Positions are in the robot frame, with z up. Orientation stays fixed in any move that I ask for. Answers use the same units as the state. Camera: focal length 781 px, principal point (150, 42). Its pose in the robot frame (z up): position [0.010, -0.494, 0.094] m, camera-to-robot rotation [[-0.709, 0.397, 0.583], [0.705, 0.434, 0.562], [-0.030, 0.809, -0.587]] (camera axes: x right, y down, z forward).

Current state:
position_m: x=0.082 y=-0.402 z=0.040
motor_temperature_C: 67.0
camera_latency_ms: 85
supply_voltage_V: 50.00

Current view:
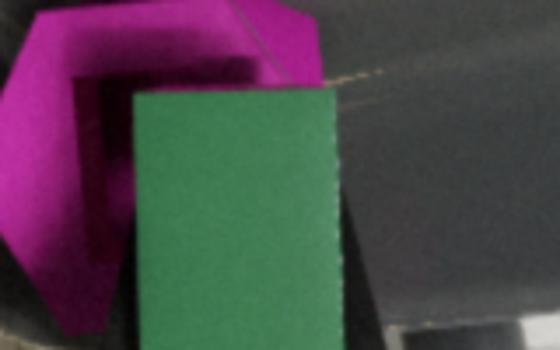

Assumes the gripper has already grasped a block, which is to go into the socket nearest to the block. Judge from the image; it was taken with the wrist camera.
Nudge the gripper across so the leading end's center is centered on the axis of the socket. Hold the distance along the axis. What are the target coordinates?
x=0.099 y=-0.416 z=0.037
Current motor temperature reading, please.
67.0 C
